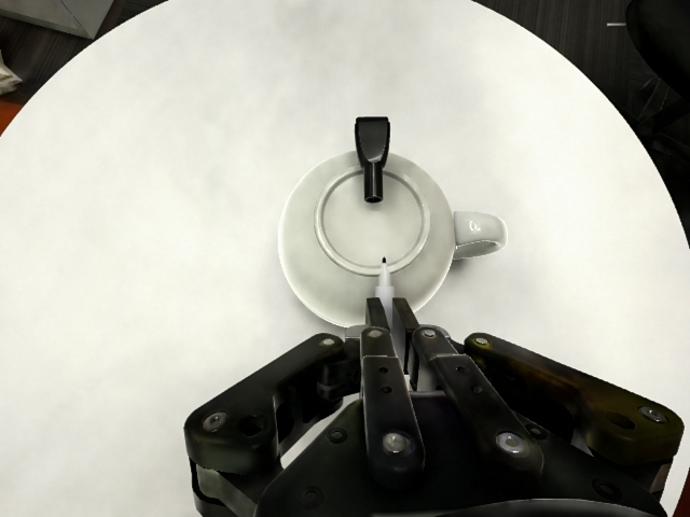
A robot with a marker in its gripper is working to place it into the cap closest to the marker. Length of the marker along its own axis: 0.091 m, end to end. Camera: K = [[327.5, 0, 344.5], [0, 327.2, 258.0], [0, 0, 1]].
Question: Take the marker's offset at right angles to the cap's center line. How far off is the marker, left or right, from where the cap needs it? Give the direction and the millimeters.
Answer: 5 mm right
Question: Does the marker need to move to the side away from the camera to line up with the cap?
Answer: No
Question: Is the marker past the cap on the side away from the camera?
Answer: Yes
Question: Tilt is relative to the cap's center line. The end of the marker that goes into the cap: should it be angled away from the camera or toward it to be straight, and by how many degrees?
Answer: Away from the camera, 6°
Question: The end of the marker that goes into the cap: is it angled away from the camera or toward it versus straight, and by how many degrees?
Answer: Toward the camera, 6°
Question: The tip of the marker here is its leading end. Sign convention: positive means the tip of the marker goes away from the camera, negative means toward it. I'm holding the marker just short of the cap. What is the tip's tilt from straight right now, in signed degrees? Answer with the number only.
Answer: -6
